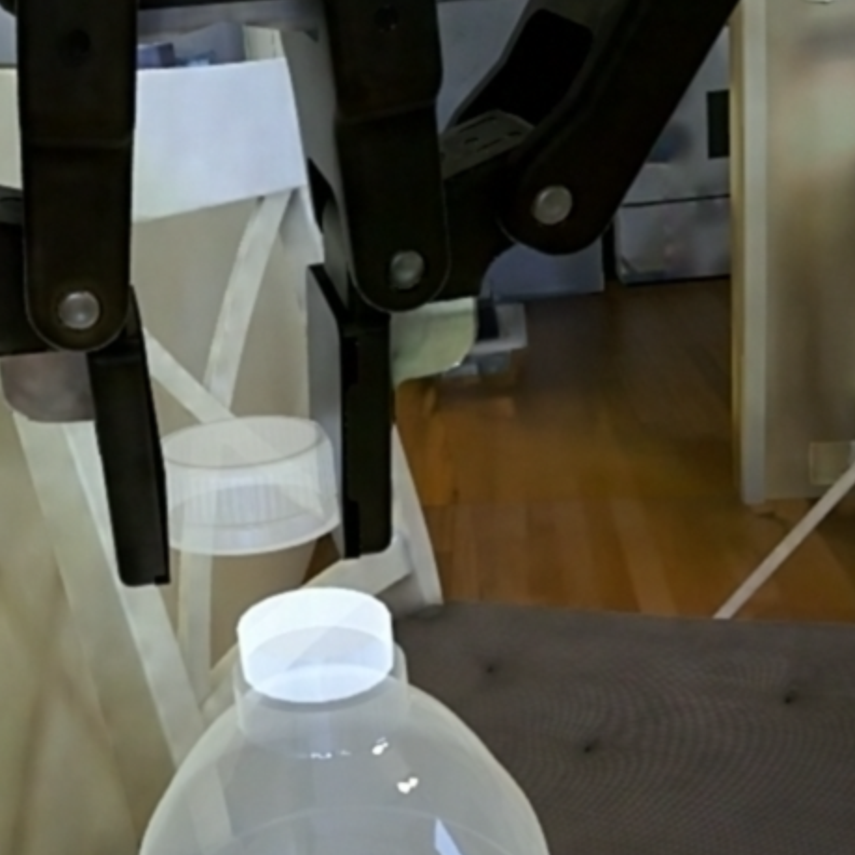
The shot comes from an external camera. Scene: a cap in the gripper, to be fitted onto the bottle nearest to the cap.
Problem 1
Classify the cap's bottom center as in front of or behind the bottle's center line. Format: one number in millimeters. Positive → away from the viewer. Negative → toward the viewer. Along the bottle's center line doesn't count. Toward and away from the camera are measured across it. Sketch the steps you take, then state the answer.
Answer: Bottom at (248, 516), bottle at (313, 620)
Gap along the axis ≈ 15.3 mm
Pushed straight on, it lands at (259, 613)
Its miss has a component of 12.2 px away from the viewer
Scale that way ≈ 3.15 px/mm
Offset = 12.2 / 3.15 = 3.9 mm
So: 3.9

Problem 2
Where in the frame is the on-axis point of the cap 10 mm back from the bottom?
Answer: (241, 450)

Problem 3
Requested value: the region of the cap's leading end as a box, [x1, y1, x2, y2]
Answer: [151, 483, 345, 555]

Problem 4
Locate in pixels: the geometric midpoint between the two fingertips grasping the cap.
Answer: (247, 531)

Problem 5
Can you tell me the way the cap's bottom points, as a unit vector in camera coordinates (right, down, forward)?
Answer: [0.10, 0.96, 0.24]

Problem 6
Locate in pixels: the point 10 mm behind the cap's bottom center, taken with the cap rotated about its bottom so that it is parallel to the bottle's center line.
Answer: (240, 450)

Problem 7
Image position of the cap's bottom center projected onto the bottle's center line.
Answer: (302, 520)
